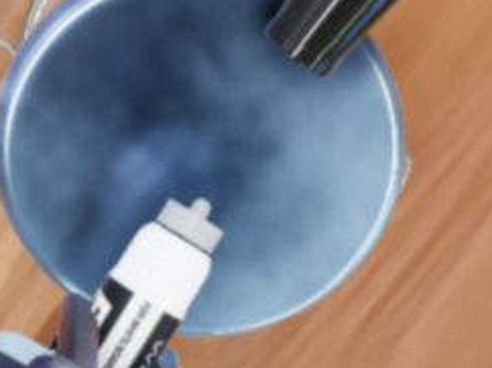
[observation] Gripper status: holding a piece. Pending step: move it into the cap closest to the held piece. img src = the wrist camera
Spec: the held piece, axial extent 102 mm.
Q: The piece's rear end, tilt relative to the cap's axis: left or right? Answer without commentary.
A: Right
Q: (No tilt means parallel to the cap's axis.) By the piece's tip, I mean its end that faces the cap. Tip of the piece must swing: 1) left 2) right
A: 2
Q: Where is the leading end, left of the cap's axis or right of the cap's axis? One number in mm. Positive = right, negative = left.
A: 4.3
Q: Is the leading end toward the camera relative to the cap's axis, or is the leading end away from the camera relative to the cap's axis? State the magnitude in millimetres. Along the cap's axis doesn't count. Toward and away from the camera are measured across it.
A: Hard to tell from this view: probably between 9.0 mm toward and 4.0 mm away. I'd look again from closer, or from another side.
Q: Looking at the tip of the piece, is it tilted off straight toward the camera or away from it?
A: Away
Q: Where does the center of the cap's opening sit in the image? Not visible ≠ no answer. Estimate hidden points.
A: (295, 54)
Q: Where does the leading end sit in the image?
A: (206, 200)
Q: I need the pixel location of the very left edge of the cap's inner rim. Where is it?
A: (267, 31)
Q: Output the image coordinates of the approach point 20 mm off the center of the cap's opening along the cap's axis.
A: (234, 131)
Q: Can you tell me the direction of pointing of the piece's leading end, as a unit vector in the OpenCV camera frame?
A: [0.53, -0.84, 0.07]
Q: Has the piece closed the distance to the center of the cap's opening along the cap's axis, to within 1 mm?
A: No
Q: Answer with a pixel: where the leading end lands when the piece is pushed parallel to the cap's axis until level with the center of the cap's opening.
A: (310, 70)
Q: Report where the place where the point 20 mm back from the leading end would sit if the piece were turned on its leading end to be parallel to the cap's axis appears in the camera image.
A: (149, 271)
